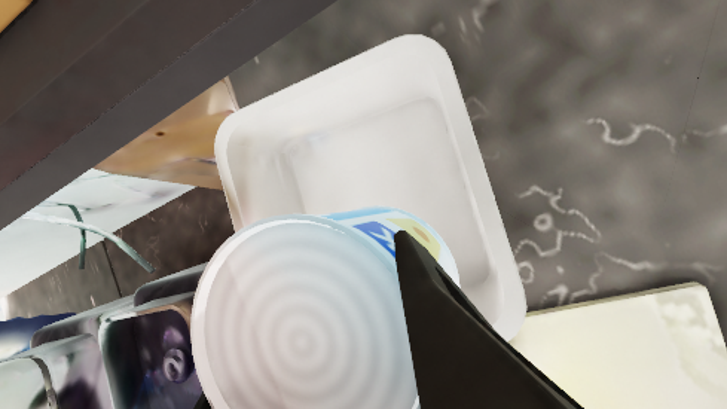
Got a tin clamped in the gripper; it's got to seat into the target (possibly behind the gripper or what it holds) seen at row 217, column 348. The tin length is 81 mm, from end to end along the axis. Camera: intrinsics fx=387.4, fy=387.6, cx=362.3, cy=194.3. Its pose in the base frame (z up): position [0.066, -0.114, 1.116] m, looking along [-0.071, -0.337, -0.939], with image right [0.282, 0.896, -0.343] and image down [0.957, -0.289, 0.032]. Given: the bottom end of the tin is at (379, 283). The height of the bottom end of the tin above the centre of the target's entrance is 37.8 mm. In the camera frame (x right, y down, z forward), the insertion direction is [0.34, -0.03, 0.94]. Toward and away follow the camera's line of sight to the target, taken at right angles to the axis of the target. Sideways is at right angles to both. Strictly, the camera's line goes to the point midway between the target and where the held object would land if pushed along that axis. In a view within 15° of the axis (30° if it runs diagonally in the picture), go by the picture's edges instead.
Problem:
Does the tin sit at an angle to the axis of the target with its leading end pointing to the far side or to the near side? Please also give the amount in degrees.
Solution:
1° to the far side
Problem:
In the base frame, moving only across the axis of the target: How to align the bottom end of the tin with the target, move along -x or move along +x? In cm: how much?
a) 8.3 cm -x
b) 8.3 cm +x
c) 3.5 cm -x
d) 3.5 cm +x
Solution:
c
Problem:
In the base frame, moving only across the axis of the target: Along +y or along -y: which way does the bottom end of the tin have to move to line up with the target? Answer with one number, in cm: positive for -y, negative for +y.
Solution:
2.2
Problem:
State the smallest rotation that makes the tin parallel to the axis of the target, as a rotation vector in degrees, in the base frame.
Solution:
[1, 1, 0]
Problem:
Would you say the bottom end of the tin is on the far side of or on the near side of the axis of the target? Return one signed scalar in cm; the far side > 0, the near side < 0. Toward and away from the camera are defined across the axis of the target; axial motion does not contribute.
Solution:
-1.6
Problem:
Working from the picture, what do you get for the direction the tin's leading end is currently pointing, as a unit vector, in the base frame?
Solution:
[0.02, -0.02, -1.00]
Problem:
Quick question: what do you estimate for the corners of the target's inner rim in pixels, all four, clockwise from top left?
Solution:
(219, 132), (425, 40), (515, 326), (282, 366)
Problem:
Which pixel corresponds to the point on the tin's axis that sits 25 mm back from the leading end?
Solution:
(362, 296)
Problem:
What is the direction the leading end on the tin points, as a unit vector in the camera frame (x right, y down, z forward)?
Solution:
[0.33, 0.00, 0.94]
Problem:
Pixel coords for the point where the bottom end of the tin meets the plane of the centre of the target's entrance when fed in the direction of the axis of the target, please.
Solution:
(399, 266)
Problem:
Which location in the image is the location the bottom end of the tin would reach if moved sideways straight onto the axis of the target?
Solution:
(319, 223)
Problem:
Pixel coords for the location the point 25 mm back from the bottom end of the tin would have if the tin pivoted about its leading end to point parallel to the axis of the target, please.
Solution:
(361, 298)
